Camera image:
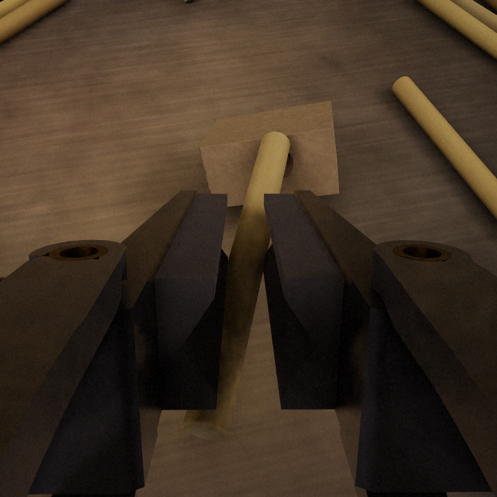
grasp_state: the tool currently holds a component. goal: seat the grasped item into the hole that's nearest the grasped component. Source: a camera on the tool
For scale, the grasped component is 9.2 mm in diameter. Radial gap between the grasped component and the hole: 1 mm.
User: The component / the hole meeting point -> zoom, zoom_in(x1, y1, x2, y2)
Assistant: zoom_in(190, 100, 340, 250)
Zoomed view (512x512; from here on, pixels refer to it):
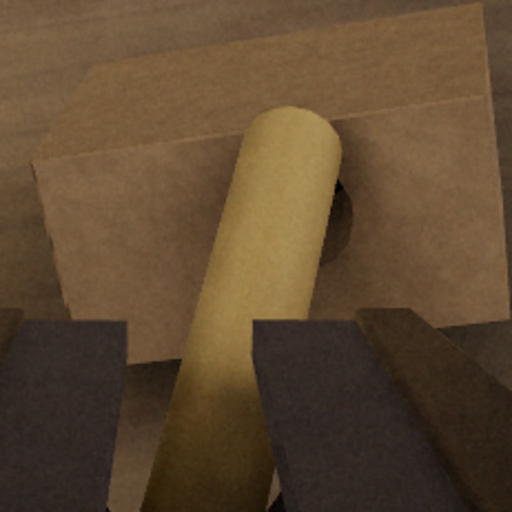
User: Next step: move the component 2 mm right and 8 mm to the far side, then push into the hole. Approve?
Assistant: Not yet. Swing the component's back end 19° to the near side, pivoting on its leading end. Then make that move, and push it straight in.
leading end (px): (293, 145)
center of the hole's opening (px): (296, 218)
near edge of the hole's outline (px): (309, 163)
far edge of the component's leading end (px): (284, 184)
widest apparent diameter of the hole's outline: 116 px
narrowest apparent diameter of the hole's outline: 108 px
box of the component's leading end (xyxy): [243, 103, 343, 185]
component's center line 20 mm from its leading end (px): (257, 289)
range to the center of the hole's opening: 16.3 cm
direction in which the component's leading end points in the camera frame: [0.19, -0.76, 0.63]
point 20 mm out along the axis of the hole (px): (277, 302)
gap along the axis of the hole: 3 mm
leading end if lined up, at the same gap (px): (293, 228)
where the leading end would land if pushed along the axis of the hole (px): (295, 136)
